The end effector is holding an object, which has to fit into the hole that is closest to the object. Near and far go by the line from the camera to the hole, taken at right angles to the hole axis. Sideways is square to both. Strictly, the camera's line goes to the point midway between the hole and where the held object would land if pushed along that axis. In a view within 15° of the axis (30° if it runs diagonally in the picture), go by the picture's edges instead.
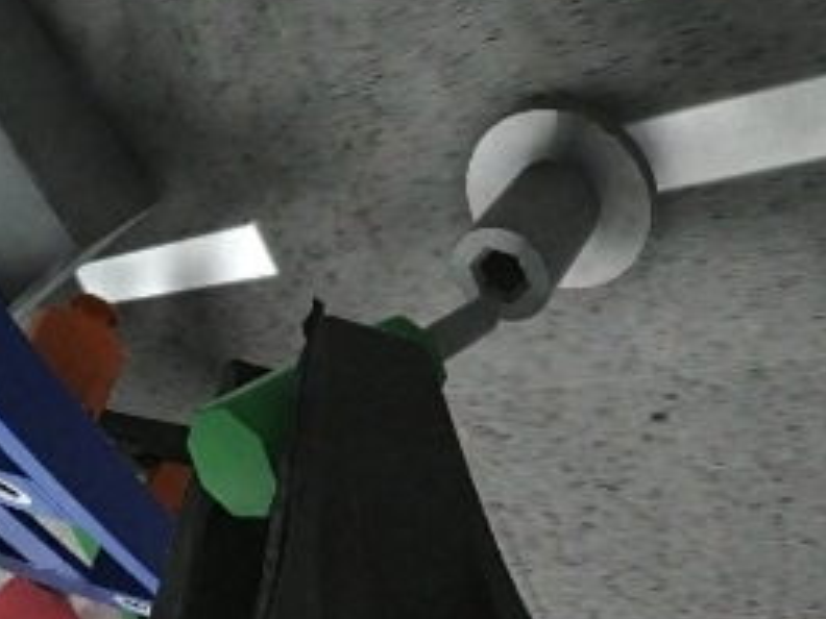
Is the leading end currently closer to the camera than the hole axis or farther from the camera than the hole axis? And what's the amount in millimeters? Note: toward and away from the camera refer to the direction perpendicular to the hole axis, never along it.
2 mm closer
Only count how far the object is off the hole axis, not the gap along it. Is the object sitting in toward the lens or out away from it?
in
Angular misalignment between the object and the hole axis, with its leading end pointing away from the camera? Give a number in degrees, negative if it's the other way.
7
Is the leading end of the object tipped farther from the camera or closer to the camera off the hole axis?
Farther
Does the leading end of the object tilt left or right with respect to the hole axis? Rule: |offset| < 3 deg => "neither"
Right
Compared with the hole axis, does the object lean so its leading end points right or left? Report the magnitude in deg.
12 deg right
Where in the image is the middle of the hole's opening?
(499, 275)
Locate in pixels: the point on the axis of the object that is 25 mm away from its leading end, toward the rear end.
(427, 349)
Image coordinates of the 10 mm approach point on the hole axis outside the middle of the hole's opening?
(479, 301)
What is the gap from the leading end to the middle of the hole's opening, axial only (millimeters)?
10
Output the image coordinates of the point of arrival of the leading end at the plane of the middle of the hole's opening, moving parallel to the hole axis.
(517, 280)
